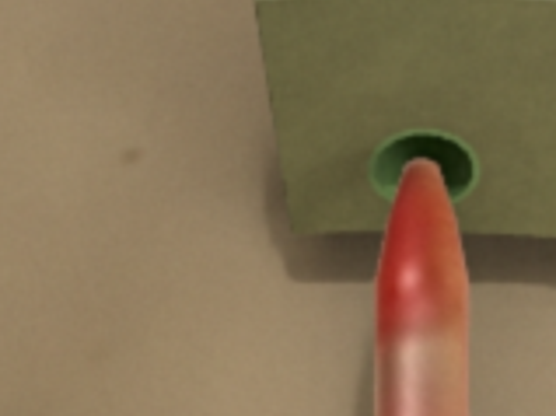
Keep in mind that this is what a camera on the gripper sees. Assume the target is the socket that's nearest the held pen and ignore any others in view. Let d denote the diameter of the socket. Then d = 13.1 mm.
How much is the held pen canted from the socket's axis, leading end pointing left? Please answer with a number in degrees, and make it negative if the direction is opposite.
0
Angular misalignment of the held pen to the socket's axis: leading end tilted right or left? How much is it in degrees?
0°
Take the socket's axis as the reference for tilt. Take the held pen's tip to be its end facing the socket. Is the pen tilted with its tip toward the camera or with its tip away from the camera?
It's tilted 8° with its tip toward the camera.
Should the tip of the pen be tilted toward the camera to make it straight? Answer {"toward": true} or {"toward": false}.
{"toward": false}
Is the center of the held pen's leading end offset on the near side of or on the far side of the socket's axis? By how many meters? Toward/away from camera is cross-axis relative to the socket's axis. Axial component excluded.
0.006 m to the near side
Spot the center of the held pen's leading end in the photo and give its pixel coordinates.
(421, 169)
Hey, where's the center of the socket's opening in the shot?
(423, 170)
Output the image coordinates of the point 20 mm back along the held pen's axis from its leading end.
(422, 292)
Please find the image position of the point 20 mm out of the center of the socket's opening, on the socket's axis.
(424, 267)
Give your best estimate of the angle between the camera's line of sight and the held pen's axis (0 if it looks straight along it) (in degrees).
46
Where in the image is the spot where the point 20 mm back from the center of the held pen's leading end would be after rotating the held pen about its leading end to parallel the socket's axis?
(422, 276)
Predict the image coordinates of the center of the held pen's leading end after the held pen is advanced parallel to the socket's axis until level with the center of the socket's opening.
(421, 135)
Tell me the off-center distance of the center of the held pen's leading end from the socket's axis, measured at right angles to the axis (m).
0.006
